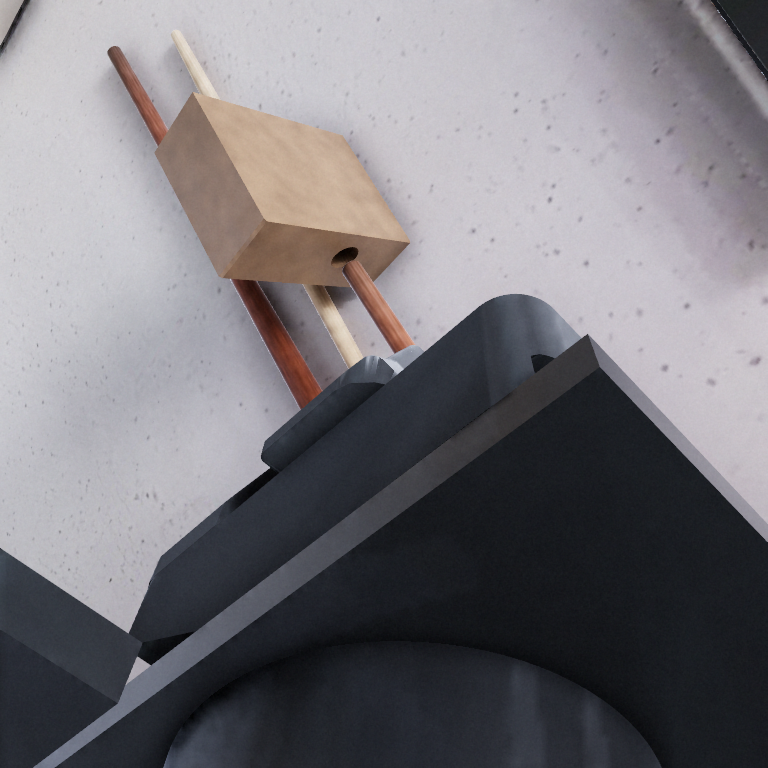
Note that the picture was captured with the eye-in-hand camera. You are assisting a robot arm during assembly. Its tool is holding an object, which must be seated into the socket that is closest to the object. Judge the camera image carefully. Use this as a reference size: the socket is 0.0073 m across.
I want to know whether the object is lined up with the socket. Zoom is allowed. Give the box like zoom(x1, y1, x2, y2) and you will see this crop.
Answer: zoom(280, 220, 440, 380)
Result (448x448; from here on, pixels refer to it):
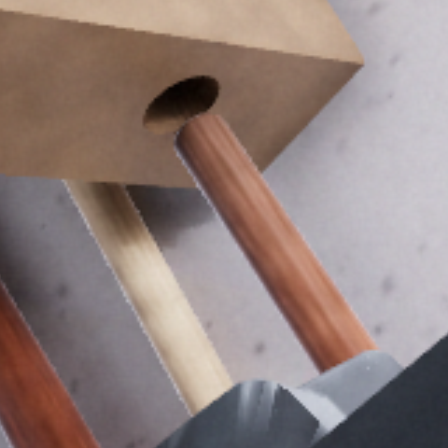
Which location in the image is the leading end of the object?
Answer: [193, 126]
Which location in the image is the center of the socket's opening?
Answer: [181, 105]
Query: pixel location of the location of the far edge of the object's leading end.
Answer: [199, 136]
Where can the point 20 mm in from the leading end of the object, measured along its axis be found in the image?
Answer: [318, 316]
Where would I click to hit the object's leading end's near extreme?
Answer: [188, 116]
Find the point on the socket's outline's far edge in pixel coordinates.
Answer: [192, 122]
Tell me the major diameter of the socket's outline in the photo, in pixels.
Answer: 86 px
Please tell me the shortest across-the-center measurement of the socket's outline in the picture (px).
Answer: 42 px
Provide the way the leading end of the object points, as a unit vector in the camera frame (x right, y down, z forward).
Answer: [-0.52, -0.81, 0.26]
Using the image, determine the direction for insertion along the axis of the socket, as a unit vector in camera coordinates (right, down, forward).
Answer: [-0.47, -0.82, 0.34]
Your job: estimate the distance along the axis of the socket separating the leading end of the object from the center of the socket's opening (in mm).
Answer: 2.5 mm
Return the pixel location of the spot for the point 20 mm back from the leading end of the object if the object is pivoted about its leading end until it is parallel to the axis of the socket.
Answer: [306, 315]
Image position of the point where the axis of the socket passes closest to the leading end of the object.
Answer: [194, 127]
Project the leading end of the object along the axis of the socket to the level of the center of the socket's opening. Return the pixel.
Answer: [180, 104]
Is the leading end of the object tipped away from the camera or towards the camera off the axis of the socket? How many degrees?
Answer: Towards, 5°
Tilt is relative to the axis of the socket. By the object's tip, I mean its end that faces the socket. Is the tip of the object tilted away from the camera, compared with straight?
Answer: No
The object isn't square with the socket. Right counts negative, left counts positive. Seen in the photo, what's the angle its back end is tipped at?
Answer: -2°
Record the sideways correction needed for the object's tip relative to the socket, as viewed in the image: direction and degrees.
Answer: Right, 2°
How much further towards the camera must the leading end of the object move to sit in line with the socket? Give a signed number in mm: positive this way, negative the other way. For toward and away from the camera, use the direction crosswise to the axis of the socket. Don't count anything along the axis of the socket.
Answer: -0.2
